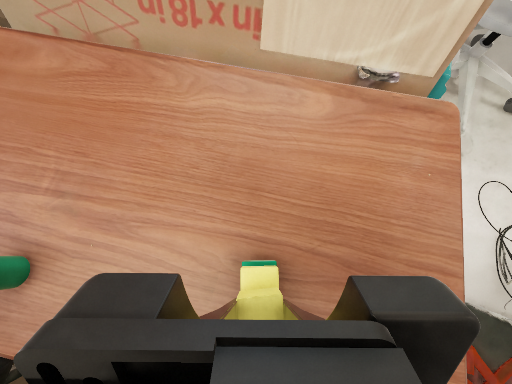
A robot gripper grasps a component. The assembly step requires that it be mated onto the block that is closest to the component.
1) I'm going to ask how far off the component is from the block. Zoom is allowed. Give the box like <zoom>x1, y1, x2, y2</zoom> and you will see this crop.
<zoom>180, 194, 370, 384</zoom>
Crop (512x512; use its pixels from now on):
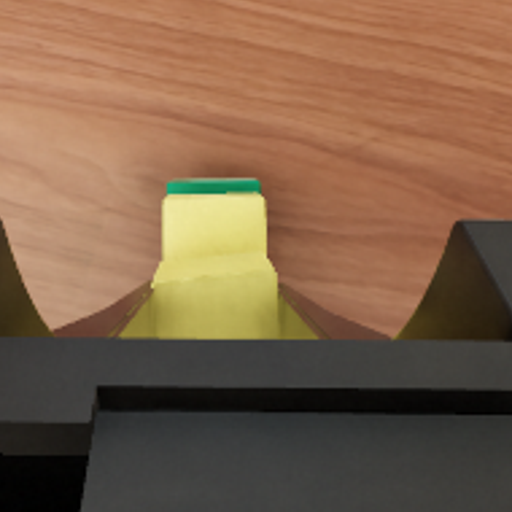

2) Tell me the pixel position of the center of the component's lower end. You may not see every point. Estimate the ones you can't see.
(216, 316)

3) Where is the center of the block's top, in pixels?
(216, 315)

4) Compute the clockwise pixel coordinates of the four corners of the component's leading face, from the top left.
(158, 260), (264, 250), (277, 374), (167, 385)

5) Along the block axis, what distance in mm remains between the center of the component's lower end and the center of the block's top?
Hard to tell from nearly end-on: roughly 0 to 17 mm. A look from the side would settle it.

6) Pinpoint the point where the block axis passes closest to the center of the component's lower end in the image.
(216, 316)

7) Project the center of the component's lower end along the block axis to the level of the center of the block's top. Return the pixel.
(216, 314)

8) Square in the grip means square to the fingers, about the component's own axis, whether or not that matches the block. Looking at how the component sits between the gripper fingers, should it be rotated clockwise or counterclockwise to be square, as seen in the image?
Clockwise

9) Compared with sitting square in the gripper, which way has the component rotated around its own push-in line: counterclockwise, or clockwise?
It has rotated counterclockwise, by 5 degrees.

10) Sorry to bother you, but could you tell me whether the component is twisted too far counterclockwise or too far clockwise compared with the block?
Counterclockwise
